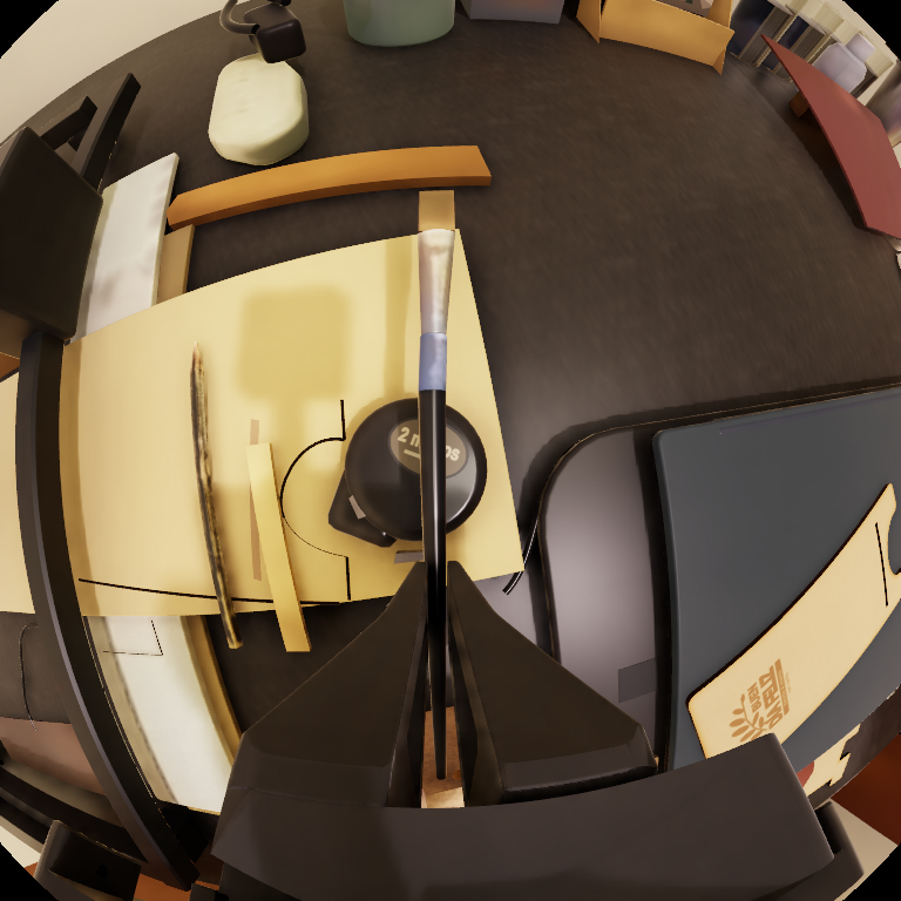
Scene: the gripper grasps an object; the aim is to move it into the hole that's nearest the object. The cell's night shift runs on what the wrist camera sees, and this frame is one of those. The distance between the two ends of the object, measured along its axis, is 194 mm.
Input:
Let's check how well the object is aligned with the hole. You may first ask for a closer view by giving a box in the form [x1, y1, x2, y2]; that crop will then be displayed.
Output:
[370, 680, 490, 800]
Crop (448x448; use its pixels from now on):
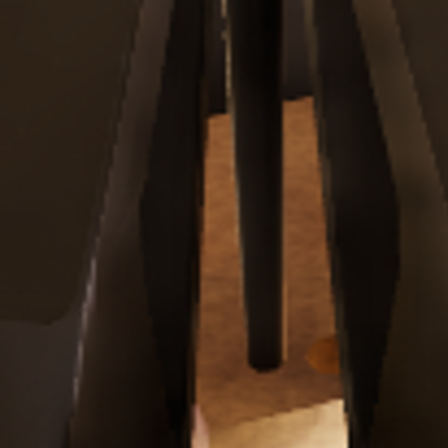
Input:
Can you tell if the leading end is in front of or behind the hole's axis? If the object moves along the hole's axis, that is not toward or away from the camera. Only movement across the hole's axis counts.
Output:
in front
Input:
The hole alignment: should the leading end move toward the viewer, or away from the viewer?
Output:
away
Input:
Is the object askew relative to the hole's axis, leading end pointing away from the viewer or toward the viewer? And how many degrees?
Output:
away, 3.1°
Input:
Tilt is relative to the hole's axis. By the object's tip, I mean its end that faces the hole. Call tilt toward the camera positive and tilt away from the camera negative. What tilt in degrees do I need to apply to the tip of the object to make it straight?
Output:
+3.1°
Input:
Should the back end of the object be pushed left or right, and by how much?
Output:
Left, 4.1°
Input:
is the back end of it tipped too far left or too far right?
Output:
right
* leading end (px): [265, 360]
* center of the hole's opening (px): [339, 353]
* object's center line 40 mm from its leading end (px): [258, 15]
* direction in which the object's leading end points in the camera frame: [0.01, 1.00, -0.03]
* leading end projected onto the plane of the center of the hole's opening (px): [267, 376]
